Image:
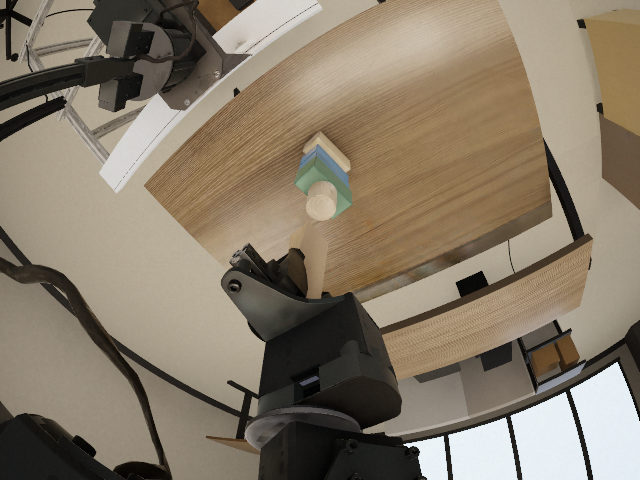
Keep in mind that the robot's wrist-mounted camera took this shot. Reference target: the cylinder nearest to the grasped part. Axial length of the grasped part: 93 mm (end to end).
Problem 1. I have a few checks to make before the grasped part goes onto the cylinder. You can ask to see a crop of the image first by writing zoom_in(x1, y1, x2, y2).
zoom_in(240, 170, 400, 330)
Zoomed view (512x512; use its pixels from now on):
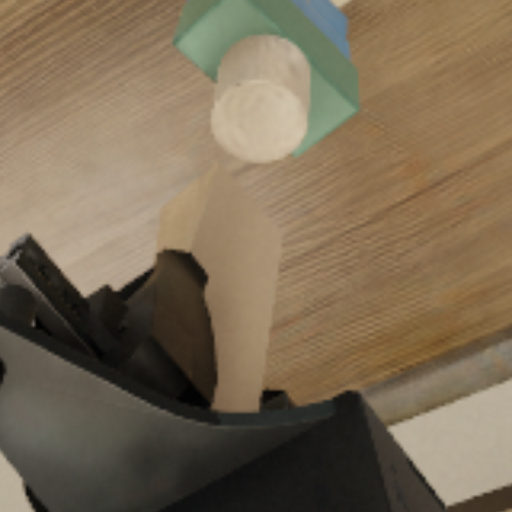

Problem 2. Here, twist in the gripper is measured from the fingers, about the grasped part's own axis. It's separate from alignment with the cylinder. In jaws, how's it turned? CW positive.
-6°

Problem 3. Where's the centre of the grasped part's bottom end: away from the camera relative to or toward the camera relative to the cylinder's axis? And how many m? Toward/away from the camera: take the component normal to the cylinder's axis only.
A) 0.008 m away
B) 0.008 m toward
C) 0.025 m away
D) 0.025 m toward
A

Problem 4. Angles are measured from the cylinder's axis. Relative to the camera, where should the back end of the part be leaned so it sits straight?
Away from the camera

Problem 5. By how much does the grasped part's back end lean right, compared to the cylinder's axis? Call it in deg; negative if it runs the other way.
+1

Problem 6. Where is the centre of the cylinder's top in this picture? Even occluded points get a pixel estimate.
(259, 123)

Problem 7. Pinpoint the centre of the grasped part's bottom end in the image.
(225, 217)

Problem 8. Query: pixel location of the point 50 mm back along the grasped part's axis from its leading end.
(214, 313)

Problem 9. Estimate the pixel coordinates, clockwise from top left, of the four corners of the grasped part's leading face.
(165, 201), (218, 160), (284, 233), (231, 271)

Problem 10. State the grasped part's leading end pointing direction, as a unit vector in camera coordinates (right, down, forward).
[0.02, -0.43, 0.90]

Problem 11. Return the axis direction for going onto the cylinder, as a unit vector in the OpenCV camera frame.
[0.06, -0.62, 0.79]

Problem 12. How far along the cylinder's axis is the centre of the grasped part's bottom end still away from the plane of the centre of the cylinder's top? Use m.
0.037 m

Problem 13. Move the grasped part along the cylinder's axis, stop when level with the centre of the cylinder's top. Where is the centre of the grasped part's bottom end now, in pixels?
(236, 143)

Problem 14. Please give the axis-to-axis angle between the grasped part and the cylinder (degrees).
13°
